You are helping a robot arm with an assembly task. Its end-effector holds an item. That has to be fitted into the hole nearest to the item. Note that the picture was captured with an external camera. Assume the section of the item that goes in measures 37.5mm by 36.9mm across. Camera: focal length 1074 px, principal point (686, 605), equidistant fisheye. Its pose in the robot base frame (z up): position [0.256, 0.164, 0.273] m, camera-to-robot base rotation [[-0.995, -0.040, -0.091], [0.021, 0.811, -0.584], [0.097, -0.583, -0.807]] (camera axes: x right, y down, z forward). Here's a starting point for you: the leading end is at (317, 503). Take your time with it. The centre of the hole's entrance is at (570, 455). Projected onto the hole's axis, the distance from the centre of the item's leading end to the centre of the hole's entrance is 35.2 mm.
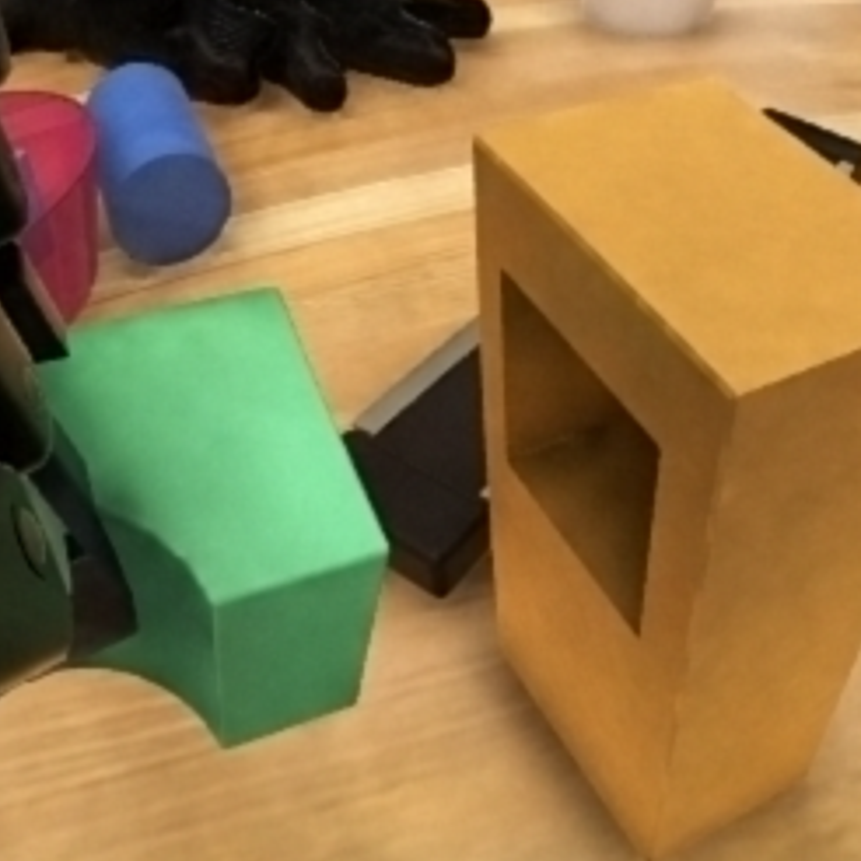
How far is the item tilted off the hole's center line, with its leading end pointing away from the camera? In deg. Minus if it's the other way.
+7
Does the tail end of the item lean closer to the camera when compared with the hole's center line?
yes
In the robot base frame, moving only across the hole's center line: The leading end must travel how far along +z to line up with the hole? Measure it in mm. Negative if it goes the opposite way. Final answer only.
-11.5
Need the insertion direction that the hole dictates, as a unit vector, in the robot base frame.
[-0.84, -0.54, 0.00]
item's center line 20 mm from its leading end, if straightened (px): (161, 572)
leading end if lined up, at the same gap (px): (329, 559)
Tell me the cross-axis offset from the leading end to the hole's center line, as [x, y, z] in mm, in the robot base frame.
[0.5, -0.7, -11.5]
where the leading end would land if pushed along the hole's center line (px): (575, 398)
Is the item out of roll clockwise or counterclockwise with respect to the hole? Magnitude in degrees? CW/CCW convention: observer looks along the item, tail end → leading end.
clockwise, 12°
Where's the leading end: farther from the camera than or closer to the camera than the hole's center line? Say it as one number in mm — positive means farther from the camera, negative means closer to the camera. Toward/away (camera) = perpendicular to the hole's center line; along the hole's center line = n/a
-9.3
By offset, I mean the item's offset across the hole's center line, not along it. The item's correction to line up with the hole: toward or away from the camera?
Away
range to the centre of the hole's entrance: 14.6 cm
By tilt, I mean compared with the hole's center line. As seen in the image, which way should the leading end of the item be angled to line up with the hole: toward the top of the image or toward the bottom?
top
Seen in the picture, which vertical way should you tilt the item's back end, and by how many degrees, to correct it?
Down, 8°
